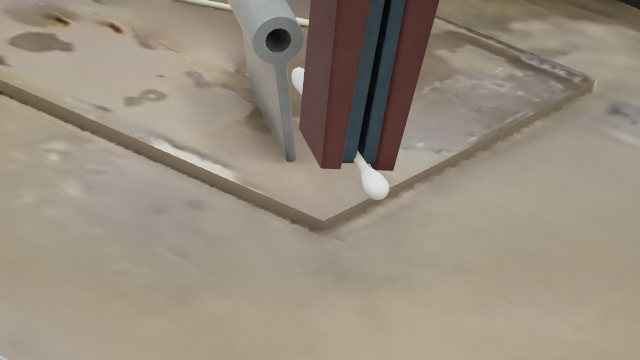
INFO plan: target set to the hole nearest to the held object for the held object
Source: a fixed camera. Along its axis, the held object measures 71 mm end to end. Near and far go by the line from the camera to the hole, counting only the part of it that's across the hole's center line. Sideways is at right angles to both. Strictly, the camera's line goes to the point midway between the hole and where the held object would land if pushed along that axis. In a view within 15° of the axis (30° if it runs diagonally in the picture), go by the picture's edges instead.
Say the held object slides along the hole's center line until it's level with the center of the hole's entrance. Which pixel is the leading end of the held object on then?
(283, 47)

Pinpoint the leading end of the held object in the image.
(296, 71)

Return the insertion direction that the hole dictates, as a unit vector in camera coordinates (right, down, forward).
[-0.24, -0.46, 0.85]

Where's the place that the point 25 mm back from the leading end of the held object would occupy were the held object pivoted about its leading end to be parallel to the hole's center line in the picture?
(323, 119)

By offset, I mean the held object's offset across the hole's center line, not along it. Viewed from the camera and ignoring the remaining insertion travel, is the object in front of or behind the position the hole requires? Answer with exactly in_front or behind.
behind

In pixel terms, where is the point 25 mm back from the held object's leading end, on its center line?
(324, 111)

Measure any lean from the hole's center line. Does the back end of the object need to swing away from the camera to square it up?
Yes

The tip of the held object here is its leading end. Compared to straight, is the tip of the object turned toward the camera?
No

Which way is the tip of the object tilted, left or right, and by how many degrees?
Left, 3 degrees

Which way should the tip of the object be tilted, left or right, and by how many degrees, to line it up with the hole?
Right, 3 degrees

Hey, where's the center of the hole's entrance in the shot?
(278, 40)

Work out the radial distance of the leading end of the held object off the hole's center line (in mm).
2.2
